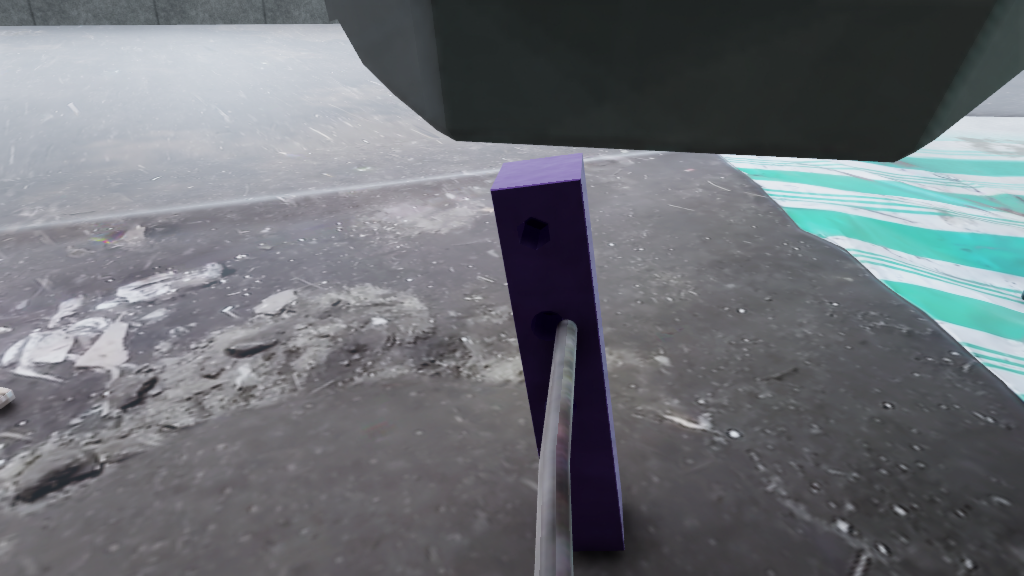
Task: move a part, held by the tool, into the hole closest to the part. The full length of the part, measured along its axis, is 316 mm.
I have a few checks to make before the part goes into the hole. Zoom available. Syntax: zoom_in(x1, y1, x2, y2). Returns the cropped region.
zoom_in(480, 270, 610, 400)
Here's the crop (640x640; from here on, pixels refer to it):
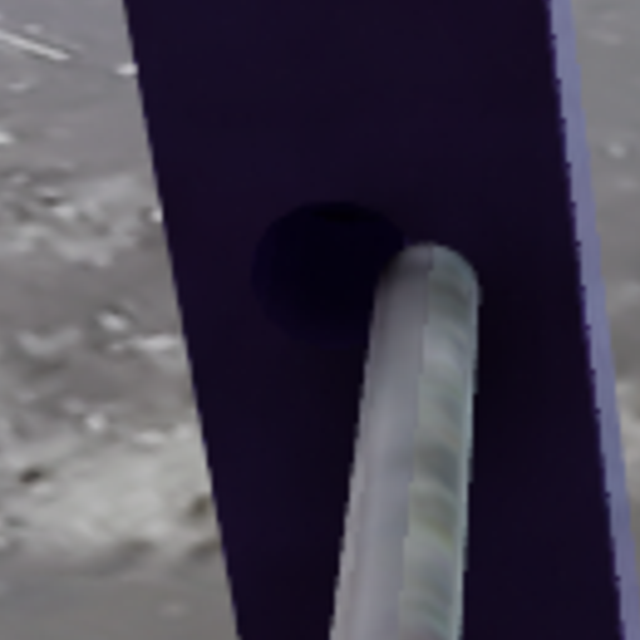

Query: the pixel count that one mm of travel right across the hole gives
13.6

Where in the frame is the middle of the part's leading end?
x=428, y=277

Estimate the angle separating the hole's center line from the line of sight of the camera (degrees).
30 degrees

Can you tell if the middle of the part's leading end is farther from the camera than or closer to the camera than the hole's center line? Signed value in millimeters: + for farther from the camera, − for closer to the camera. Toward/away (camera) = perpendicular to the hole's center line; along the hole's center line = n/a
-0.9

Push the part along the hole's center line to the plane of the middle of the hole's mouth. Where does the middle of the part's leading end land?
x=428, y=275

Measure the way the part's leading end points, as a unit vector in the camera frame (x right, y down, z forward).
[0.10, -0.38, 0.92]

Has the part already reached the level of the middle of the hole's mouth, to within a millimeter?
Yes

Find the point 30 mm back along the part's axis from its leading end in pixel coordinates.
x=416, y=478

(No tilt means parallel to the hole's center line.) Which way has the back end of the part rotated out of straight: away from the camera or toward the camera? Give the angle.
Toward the camera, 4°

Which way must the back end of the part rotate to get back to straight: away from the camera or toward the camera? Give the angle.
Away from the camera, 4°

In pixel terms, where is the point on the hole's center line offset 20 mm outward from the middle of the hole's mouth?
x=316, y=421

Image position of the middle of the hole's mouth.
x=335, y=276

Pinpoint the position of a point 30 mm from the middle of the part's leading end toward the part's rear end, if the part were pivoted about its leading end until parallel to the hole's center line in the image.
x=410, y=505
